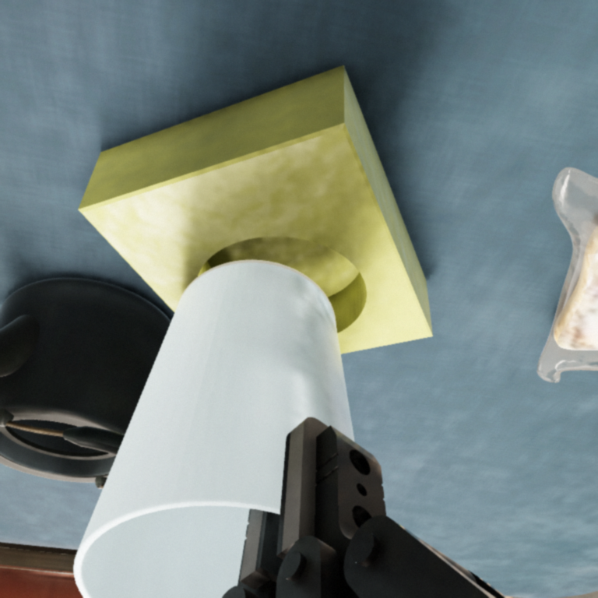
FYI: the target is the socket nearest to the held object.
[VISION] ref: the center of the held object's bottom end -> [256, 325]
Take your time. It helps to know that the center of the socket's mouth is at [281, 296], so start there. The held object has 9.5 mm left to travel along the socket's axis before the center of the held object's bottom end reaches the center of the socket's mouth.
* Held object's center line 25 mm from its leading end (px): [251, 369]
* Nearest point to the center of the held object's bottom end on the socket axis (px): [279, 315]
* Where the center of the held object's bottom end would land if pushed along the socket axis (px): [258, 306]
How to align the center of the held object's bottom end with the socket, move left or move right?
Right
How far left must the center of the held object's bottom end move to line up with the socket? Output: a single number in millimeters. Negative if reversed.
-9
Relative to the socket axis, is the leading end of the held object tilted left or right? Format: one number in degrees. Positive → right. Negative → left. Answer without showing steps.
0
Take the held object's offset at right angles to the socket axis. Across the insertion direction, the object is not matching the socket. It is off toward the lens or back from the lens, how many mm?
Back from the lens, 8 mm.
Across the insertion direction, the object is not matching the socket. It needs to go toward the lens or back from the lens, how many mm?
Toward the lens, 8 mm.
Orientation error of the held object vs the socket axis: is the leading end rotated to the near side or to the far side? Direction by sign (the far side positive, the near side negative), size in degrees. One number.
14
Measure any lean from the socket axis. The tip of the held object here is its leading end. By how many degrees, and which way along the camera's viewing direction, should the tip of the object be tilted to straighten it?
14° toward the camera
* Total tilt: 14°
